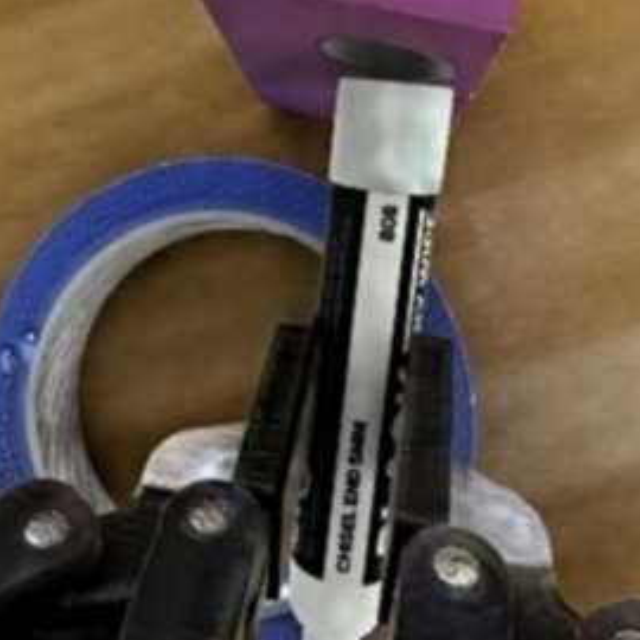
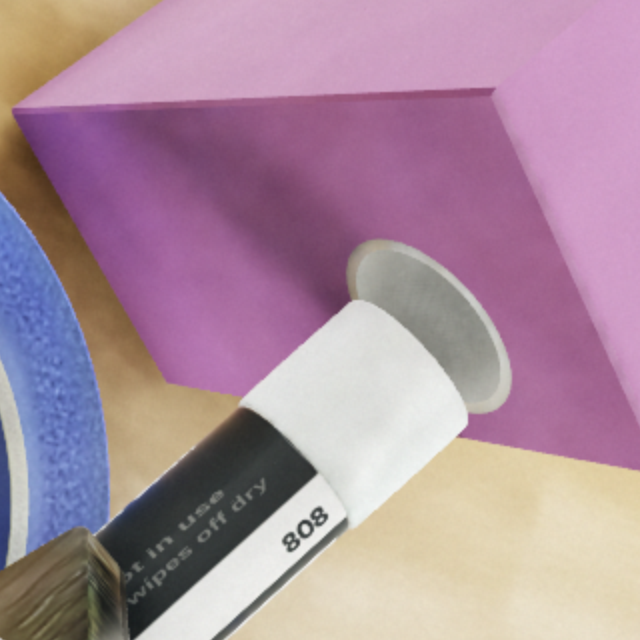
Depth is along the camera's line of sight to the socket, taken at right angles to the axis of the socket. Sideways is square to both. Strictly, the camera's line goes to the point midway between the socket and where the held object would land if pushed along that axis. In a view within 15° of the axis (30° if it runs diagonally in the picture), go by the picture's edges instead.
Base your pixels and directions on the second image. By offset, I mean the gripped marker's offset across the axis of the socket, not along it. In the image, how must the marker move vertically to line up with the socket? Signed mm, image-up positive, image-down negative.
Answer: +2 mm
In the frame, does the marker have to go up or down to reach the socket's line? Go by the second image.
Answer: It has to go up in the frame.
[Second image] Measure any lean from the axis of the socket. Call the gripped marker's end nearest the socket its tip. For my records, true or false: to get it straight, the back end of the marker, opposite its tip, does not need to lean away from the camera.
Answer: True
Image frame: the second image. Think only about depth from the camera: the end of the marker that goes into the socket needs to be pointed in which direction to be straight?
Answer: Away from the camera
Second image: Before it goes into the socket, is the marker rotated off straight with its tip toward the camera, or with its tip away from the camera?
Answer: It's rotated with its tip toward the camera.
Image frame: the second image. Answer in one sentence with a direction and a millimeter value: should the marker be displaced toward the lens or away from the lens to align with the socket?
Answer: It should be displaced 3 mm toward the lens.
